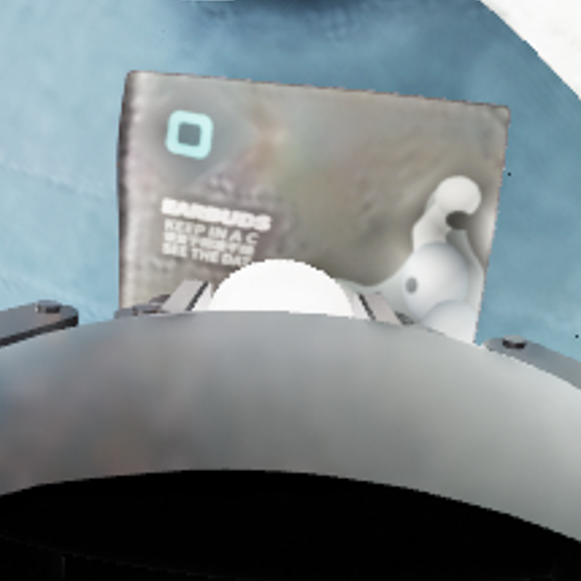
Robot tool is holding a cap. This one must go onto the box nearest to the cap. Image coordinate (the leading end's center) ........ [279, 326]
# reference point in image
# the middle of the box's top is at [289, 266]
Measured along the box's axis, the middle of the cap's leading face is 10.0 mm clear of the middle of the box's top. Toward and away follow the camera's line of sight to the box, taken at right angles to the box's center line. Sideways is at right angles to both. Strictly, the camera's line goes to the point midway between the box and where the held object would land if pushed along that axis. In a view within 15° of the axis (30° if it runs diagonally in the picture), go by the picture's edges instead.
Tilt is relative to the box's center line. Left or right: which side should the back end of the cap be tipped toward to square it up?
Left
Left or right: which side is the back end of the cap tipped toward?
Right
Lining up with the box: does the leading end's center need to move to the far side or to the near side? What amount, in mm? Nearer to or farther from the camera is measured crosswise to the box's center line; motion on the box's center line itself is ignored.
12.8 mm to the near side
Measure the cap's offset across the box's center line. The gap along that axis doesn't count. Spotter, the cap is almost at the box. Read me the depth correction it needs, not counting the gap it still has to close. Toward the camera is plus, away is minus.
+12.8 mm
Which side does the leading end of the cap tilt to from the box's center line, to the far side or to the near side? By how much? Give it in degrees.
5 deg to the near side
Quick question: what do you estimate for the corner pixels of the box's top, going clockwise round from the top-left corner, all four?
[123, 65], [512, 105], [450, 451], [103, 386]
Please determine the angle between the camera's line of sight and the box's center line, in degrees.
17
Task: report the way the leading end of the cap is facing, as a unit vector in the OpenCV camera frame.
[0.07, -0.24, 0.97]
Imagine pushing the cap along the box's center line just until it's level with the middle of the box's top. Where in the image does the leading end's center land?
[286, 314]
